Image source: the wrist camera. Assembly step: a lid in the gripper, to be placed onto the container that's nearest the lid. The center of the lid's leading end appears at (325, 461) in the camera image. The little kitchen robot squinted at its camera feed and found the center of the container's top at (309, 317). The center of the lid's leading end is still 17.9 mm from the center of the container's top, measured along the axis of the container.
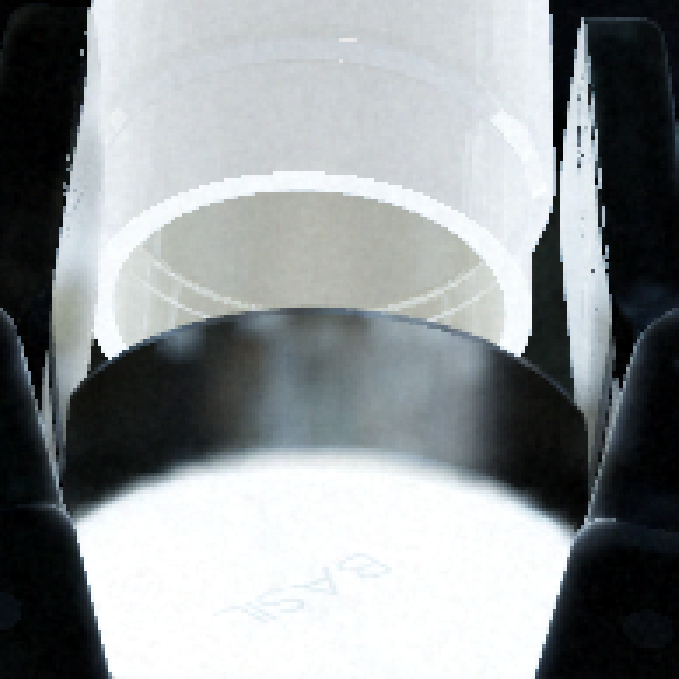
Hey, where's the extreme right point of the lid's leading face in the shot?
(596, 471)

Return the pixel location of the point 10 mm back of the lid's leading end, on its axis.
(321, 569)

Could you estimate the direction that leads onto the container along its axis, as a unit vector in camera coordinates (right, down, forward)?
[0.03, -0.83, 0.55]

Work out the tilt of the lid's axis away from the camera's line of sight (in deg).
58.5°

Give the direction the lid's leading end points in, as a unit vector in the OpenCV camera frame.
[0.02, -0.86, 0.52]

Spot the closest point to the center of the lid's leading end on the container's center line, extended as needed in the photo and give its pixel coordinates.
(300, 491)

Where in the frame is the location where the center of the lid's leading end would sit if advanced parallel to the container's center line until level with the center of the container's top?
(332, 285)

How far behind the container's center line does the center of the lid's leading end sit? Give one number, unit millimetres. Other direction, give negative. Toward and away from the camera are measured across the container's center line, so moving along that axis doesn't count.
-4.6

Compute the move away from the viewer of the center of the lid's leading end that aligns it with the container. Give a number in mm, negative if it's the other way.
4.6

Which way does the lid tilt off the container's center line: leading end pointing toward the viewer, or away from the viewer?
Toward

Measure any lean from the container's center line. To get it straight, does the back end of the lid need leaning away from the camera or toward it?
Toward the camera

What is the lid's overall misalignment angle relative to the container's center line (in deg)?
2.5°
